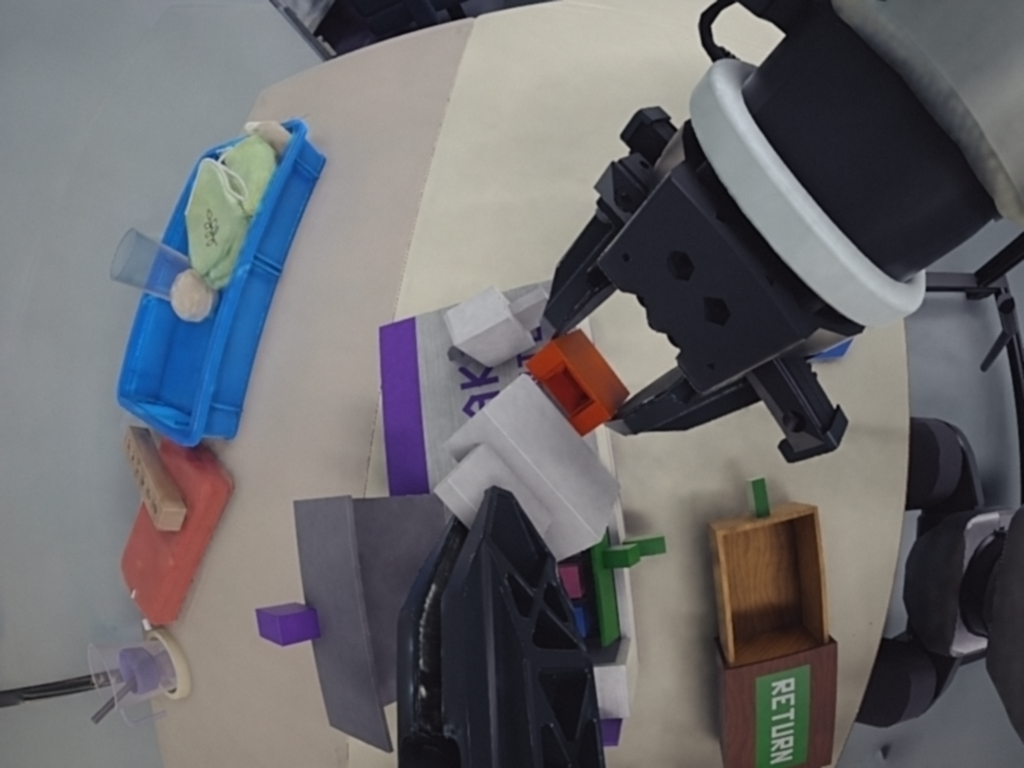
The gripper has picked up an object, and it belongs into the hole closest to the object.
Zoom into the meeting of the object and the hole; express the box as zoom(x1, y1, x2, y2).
zoom(430, 300, 660, 530)
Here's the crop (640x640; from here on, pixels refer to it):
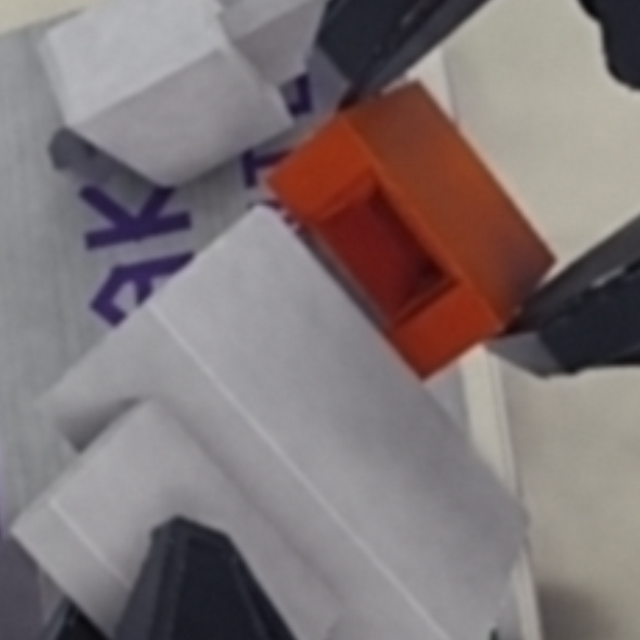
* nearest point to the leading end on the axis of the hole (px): (356, 269)
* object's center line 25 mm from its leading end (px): (252, 384)
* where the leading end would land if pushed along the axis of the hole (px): (358, 266)
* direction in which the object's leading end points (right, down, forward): [0.39, -0.36, 0.85]
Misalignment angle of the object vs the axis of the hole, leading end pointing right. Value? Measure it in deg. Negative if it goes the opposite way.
-5
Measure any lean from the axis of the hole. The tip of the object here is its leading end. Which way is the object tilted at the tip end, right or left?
Left
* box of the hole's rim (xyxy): [310, 172, 452, 325]
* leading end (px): (333, 285)
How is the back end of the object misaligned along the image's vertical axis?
Tilted down
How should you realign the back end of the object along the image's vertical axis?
Tilt it up
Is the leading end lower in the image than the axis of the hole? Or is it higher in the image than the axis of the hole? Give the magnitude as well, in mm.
2.5 mm lower
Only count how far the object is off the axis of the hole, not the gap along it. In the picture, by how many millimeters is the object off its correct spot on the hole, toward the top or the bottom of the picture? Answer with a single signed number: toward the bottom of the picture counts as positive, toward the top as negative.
+2.5 mm
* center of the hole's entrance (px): (380, 250)
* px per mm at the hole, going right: 7.9
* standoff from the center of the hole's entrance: 7.4 mm
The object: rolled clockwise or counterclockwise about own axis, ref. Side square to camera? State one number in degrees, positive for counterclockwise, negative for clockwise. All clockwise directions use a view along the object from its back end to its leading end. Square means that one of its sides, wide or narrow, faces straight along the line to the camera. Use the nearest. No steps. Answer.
-11
